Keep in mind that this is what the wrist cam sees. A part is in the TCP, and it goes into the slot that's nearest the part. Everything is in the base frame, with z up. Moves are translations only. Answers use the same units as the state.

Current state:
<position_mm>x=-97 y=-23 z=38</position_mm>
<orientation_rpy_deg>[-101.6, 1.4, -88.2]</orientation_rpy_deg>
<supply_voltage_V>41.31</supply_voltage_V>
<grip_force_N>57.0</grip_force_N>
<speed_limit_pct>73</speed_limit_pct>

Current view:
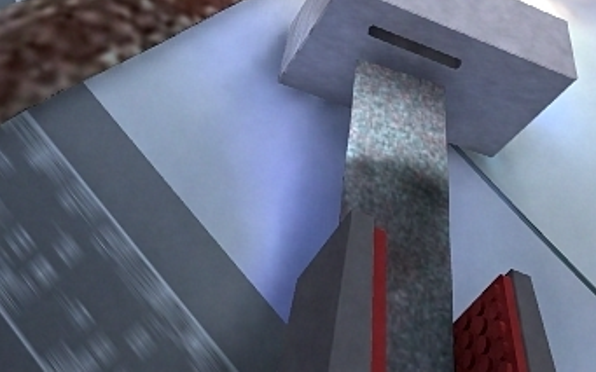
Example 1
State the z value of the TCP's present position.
38 mm
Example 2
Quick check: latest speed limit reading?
73%
